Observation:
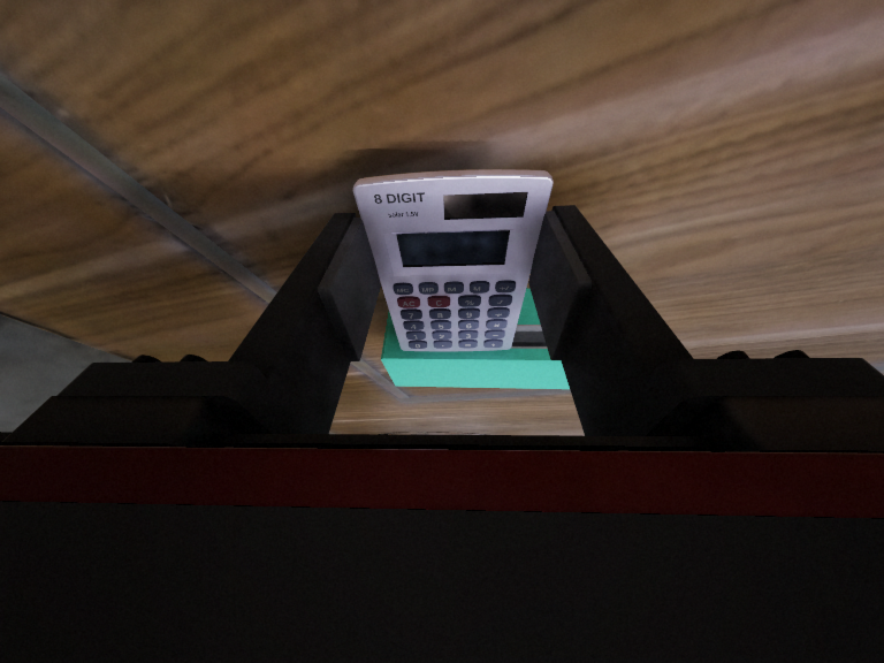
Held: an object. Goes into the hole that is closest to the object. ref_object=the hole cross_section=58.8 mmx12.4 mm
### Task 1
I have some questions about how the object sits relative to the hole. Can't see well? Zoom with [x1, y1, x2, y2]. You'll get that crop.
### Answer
[300, 80, 660, 440]
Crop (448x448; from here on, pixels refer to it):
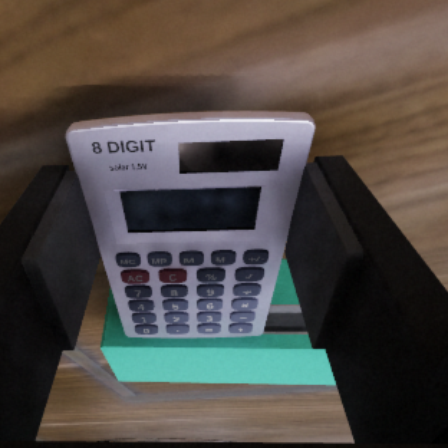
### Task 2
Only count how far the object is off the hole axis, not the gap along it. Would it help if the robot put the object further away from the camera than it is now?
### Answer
Yes
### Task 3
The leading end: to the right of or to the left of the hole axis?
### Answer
Left
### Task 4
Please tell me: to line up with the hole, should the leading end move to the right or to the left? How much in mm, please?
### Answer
Right, 25.2 mm
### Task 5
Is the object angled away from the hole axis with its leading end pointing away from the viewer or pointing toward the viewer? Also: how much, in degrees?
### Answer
Toward, 5°
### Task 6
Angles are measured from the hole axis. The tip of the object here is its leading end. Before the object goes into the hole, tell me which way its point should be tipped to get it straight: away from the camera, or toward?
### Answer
Away
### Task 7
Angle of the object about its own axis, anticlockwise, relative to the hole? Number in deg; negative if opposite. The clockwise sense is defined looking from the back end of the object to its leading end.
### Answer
2
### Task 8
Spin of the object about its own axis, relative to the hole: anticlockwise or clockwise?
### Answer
Anticlockwise
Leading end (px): (193, 332)
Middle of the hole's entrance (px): (256, 318)
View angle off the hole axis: 31°
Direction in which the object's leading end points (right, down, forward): [0.05, 0.59, 0.81]
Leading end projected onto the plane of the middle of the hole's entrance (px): (193, 334)
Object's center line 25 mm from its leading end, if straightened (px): (191, 298)
